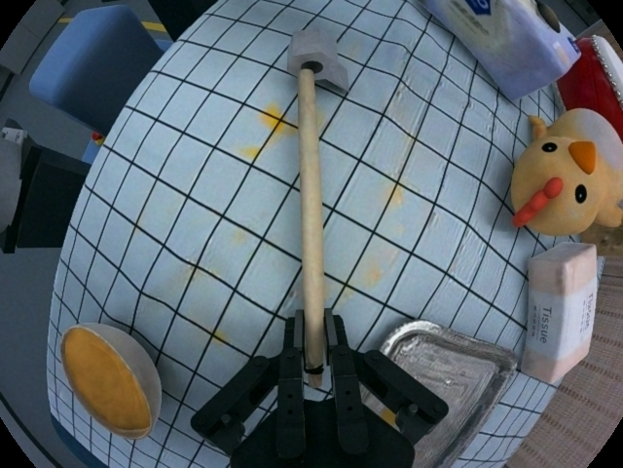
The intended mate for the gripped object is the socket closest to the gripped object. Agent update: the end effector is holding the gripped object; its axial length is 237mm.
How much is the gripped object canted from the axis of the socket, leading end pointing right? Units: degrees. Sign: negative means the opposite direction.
-1
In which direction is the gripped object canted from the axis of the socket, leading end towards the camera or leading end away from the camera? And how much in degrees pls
towards, 1°
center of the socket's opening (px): (311, 67)
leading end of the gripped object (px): (305, 72)
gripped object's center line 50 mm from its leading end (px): (307, 127)
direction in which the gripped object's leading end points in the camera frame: [-0.03, -1.00, 0.01]
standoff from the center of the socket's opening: 3.7 mm
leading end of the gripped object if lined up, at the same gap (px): (312, 71)
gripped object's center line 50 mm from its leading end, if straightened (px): (305, 127)
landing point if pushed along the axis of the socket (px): (305, 68)
